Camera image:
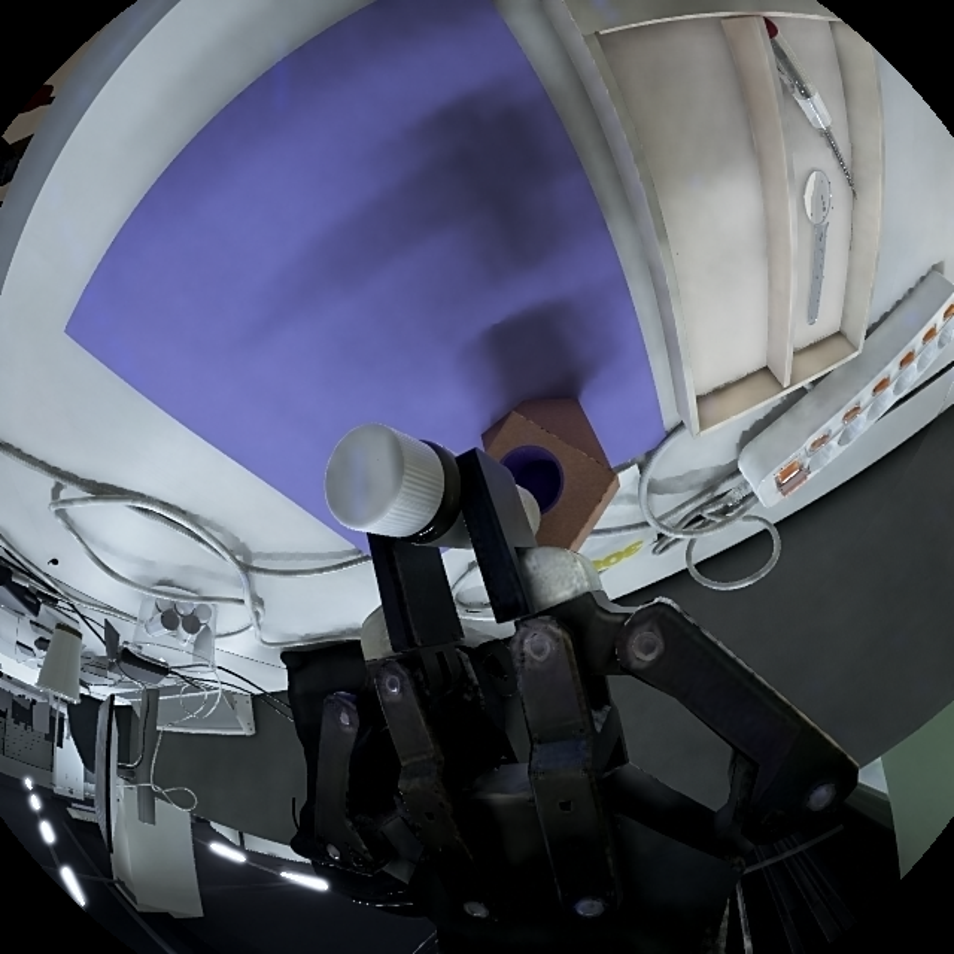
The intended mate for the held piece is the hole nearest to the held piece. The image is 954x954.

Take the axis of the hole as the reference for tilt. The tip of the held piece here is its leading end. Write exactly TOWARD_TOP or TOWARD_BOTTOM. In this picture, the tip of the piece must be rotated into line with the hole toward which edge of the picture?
TOWARD_TOP

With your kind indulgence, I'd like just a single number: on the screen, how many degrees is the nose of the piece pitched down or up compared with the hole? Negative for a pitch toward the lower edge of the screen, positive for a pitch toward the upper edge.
-4.6°

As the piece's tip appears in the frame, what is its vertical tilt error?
Tip tilted down

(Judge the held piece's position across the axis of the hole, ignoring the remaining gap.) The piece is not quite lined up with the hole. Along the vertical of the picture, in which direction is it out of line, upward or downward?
Downward

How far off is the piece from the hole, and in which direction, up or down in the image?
16.4 mm down

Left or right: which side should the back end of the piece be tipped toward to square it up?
Right

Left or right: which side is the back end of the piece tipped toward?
Left
